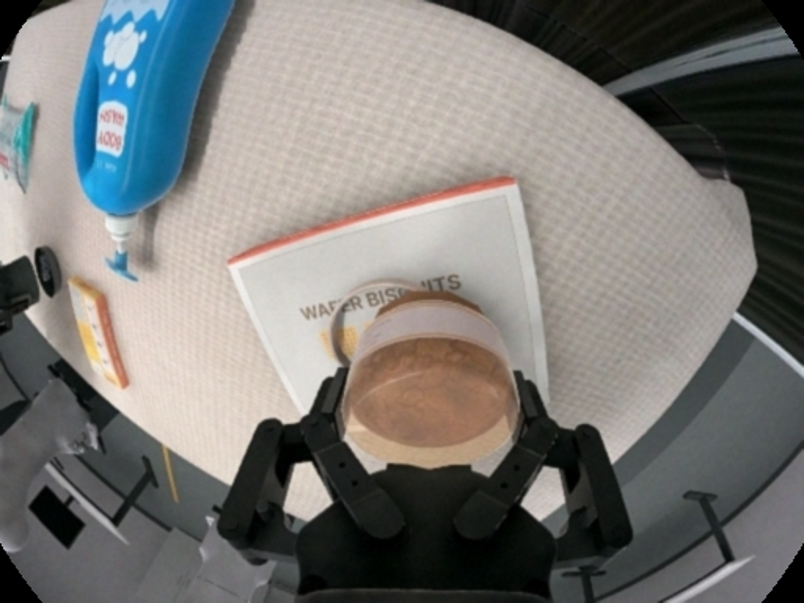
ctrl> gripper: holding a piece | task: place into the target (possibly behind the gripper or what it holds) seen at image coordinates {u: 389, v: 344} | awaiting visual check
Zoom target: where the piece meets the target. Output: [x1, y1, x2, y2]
[260, 190, 600, 530]
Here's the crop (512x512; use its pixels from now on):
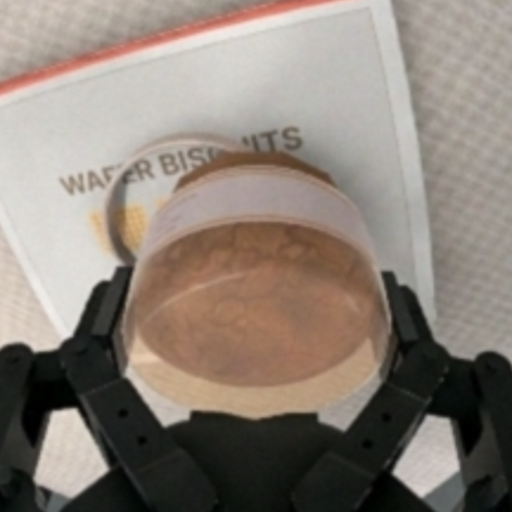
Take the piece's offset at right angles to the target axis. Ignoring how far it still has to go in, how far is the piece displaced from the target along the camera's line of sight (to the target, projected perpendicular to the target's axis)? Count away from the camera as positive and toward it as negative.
-10.5 mm
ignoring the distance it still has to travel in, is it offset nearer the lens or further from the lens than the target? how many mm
nearer the lens, 10.5 mm
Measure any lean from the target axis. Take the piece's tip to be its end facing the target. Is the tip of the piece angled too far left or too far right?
Too far left
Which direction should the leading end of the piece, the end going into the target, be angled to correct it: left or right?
right
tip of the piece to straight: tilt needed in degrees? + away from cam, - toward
+7°
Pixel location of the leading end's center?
(255, 232)
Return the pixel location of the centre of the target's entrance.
(194, 231)
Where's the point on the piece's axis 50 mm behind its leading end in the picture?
(256, 332)
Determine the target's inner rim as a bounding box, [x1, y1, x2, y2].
[106, 147, 286, 301]
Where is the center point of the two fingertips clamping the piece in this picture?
(254, 283)
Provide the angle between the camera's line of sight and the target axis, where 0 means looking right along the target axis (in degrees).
33°
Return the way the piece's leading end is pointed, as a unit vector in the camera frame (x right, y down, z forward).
[0.06, -0.53, 0.84]
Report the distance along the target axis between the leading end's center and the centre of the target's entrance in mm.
8.9 mm
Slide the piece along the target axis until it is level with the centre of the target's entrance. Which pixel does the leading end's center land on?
(256, 221)
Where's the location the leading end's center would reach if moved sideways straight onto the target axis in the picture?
(191, 242)
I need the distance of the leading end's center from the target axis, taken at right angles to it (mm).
26.6 mm
